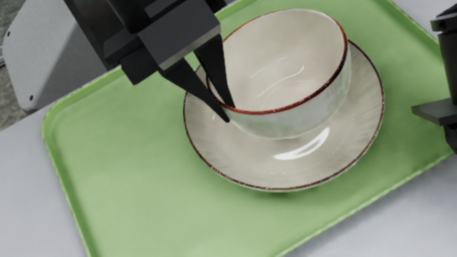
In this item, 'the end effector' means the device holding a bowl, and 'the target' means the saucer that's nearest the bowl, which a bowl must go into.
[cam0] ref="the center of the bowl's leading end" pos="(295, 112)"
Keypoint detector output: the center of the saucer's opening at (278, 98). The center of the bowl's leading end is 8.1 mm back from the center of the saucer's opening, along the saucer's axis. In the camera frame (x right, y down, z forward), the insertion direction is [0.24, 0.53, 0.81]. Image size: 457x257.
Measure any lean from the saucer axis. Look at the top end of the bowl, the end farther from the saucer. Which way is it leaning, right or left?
Left
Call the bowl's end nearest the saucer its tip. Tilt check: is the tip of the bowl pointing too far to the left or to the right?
right
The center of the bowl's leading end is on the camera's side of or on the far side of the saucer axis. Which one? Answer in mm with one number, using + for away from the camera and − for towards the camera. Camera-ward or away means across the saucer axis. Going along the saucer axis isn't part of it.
-22.4
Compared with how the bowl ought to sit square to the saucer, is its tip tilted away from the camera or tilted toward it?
Toward it
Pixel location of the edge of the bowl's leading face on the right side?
(329, 103)
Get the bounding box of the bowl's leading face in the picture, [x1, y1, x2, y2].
[263, 87, 329, 139]
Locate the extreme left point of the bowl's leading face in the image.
(263, 120)
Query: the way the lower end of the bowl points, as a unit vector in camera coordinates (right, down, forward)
[0.40, 0.64, 0.66]
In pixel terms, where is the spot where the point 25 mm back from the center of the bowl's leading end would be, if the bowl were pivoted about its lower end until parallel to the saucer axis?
(293, 96)
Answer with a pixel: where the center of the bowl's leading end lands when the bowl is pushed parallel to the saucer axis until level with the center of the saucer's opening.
(296, 117)
